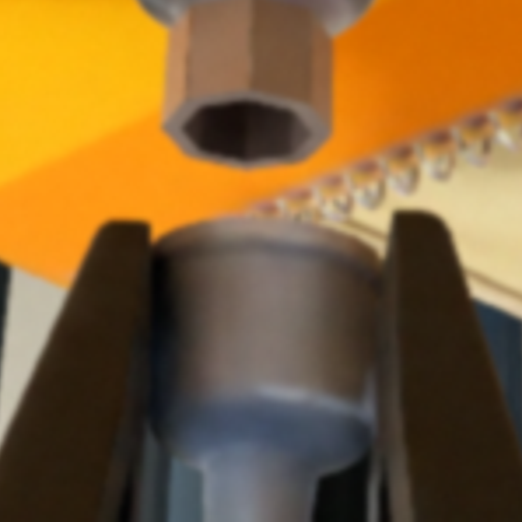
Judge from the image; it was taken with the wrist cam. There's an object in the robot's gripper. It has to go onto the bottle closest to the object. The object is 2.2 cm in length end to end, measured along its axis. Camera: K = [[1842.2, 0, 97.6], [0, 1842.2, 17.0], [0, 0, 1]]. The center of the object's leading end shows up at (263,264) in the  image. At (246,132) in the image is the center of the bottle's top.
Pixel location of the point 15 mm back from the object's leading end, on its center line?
(256,471)
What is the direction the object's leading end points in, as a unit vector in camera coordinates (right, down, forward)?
[0.08, -0.85, 0.52]
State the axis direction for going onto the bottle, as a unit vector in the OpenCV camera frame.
[0.08, -0.85, 0.52]
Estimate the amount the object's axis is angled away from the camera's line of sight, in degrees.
66 degrees
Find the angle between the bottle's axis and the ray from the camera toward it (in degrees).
62 degrees
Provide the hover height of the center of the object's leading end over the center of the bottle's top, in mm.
12.1 mm
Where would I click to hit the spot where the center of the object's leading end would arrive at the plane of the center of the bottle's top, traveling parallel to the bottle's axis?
(268,115)
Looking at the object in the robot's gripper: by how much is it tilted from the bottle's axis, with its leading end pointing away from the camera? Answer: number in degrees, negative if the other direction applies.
0
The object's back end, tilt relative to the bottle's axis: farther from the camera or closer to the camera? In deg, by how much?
0 degrees
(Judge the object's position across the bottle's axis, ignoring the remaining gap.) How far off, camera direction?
2.7 mm too close to the camera.
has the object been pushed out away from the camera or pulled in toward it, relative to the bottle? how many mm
pulled in toward the camera, 2.7 mm
